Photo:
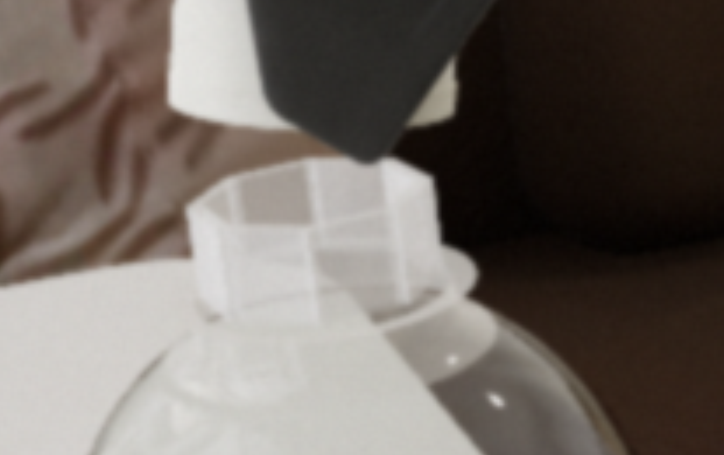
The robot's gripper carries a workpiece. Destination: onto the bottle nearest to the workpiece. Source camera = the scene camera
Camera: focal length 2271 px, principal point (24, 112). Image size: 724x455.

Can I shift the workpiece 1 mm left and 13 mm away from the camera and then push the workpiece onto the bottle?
No. That move goes the wrong way. Swing the workpiece's top 9° left and 4° towards the camera, pivoting on its lower end. Shift the workpiece 1 mm left and 13 mm towards the camera. Then guide it straight on.
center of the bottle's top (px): (307, 192)
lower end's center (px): (310, 104)
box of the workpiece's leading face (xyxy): [168, 79, 455, 131]
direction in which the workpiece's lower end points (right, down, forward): [-0.01, 0.98, 0.18]
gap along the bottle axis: 5 mm
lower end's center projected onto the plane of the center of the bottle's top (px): (316, 153)
